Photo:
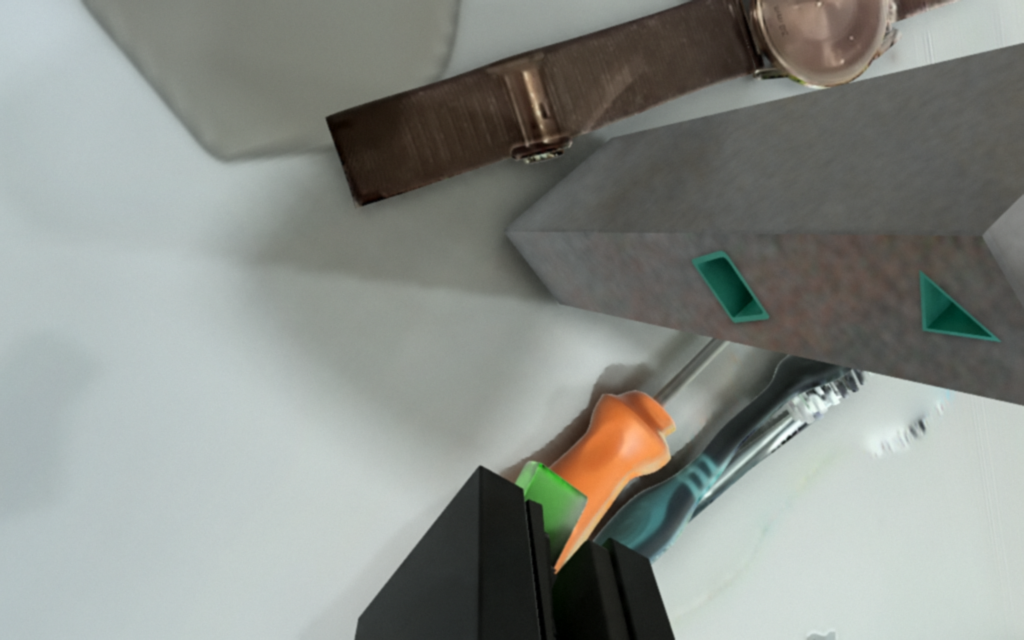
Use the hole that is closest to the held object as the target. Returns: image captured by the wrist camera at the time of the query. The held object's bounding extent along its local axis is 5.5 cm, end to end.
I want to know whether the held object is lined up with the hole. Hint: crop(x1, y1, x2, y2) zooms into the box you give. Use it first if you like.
crop(420, 110, 880, 570)
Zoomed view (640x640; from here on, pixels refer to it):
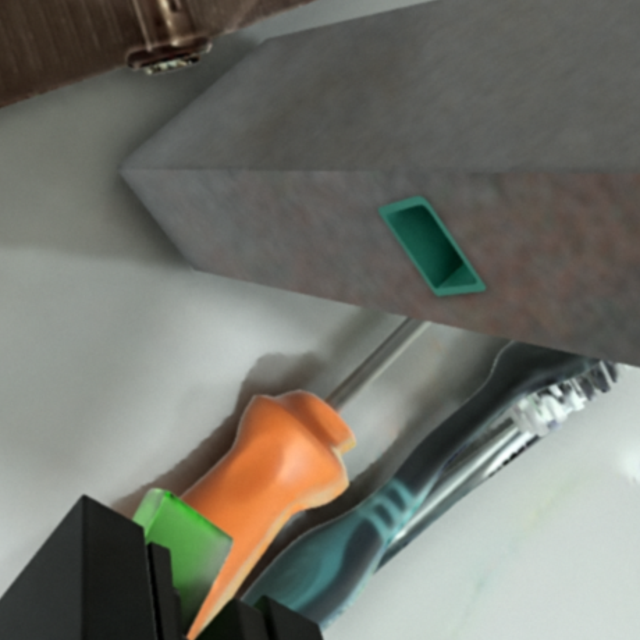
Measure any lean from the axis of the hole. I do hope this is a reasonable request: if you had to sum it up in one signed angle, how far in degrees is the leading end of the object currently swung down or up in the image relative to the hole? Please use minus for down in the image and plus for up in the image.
+19°
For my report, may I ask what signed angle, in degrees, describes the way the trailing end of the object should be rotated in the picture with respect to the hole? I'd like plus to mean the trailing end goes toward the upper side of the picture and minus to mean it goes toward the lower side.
+19°
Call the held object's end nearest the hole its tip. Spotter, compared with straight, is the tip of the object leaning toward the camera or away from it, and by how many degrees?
Away from the camera, 2°
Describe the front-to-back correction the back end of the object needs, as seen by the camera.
Leaning away from the camera
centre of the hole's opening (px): (430, 248)
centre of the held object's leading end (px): (193, 508)
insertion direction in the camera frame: [0.74, -0.65, 0.18]
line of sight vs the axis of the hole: 68 degrees
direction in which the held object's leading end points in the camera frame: [0.48, -0.84, 0.26]
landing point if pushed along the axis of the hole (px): (448, 269)
